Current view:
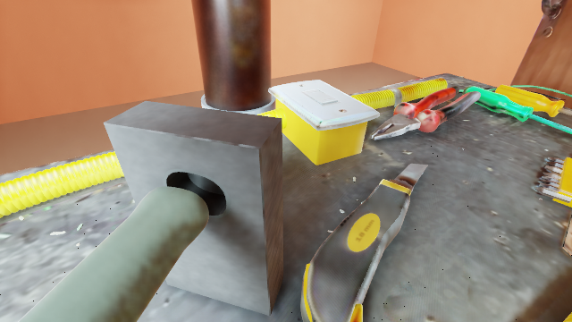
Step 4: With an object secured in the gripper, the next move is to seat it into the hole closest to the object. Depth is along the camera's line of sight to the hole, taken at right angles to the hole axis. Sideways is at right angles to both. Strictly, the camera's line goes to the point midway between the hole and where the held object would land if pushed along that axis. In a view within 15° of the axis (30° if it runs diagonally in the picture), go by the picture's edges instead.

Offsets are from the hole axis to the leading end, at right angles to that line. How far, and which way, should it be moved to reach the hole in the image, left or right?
1.5 mm right
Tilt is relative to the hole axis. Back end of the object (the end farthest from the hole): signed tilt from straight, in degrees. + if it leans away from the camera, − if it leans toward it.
-7°
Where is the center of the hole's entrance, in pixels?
(196, 194)
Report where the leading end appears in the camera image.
(181, 205)
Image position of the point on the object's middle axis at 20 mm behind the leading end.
(151, 240)
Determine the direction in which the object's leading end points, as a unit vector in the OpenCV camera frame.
[0.20, -0.47, 0.86]
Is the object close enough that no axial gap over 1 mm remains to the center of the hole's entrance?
No
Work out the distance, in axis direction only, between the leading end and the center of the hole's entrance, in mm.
8.9
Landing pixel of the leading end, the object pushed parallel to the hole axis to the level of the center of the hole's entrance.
(193, 191)
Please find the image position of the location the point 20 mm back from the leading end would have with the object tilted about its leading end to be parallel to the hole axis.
(148, 242)
